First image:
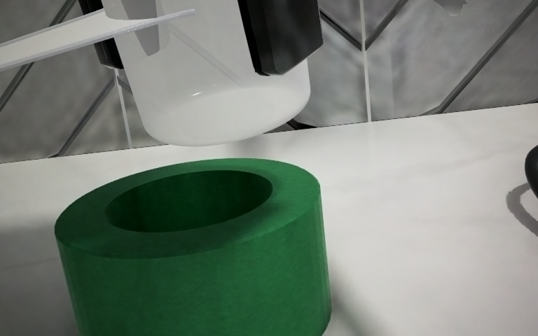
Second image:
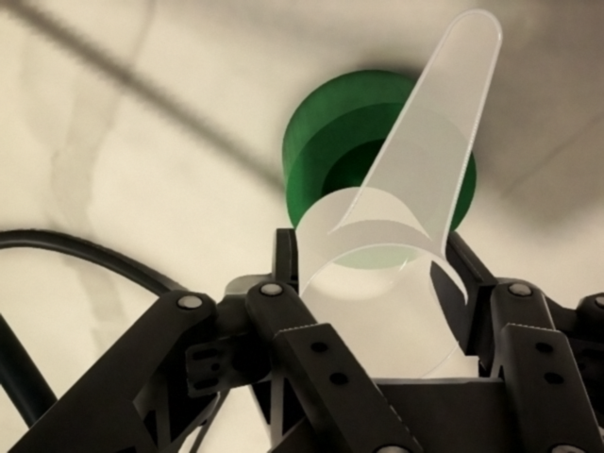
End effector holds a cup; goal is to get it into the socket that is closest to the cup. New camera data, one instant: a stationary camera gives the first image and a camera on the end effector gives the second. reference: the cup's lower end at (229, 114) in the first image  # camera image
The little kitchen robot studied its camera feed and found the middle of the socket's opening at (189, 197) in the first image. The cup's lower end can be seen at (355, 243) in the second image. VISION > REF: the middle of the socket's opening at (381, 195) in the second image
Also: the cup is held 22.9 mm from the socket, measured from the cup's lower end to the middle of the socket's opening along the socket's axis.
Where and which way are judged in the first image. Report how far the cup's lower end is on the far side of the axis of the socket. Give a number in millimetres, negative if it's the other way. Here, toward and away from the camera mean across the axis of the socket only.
-4.8
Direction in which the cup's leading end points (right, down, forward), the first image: [0.18, 0.88, 0.43]
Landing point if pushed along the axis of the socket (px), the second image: (345, 208)
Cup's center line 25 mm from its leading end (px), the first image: (207, 20)
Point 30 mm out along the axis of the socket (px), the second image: (399, 240)
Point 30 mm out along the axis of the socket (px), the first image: (171, 91)
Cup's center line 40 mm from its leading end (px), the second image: (375, 306)
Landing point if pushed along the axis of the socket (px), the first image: (240, 195)

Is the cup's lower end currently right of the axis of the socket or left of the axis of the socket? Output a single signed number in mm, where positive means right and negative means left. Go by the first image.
13.9
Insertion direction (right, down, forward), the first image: [0.11, 0.95, 0.30]

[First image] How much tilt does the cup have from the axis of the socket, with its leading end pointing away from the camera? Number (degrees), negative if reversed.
8

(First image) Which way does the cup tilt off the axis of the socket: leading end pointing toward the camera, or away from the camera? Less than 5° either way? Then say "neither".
Away

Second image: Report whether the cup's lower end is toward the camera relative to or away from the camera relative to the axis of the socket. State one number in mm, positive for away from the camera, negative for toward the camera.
0.6

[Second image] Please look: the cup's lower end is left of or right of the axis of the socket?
Left

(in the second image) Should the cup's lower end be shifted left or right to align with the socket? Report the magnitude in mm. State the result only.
Right, 14.7 mm
